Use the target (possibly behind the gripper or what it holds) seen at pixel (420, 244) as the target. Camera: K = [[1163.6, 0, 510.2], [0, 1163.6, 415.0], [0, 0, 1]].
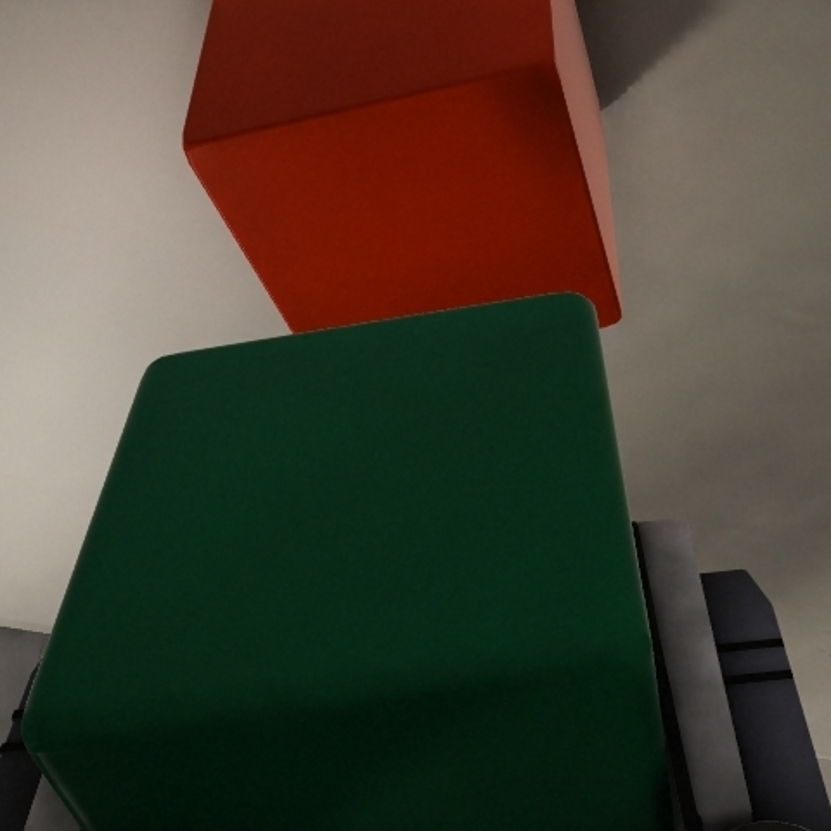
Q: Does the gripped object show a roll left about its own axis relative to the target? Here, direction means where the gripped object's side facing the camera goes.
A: No
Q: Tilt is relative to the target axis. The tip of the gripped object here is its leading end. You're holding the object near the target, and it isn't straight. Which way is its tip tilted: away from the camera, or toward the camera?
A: away
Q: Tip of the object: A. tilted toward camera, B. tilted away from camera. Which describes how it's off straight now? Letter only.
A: B
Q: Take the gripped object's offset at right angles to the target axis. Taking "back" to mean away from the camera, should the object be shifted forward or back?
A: forward
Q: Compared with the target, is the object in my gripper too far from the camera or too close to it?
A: It's too far from the camera.
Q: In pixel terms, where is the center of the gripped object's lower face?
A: (412, 487)
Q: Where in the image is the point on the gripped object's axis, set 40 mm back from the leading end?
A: (402, 772)
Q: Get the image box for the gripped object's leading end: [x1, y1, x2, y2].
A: [143, 279, 633, 650]
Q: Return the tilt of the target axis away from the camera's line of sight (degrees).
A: 44°
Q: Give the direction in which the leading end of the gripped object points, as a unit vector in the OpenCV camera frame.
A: [-0.04, -0.62, 0.78]
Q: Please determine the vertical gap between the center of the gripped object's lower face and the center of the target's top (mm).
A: 38.2 mm
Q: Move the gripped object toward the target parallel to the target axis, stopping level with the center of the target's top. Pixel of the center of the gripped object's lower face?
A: (420, 263)
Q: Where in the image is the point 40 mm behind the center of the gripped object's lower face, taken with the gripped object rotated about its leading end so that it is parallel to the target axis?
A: (401, 819)
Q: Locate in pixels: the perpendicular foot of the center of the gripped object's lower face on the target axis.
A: (412, 470)
